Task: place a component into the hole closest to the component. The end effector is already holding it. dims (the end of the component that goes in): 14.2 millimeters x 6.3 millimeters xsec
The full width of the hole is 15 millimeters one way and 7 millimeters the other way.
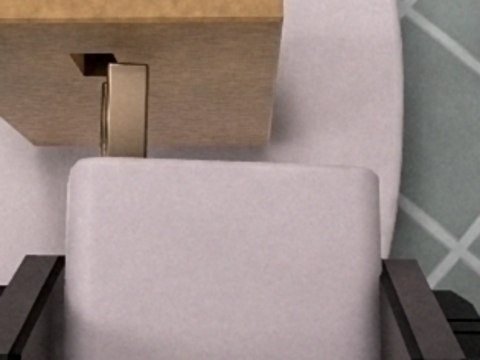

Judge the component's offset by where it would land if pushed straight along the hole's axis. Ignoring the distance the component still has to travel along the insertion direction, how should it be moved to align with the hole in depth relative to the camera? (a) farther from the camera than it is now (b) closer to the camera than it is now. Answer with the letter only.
a

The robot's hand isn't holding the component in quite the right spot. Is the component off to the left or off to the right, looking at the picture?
It's off to the right.
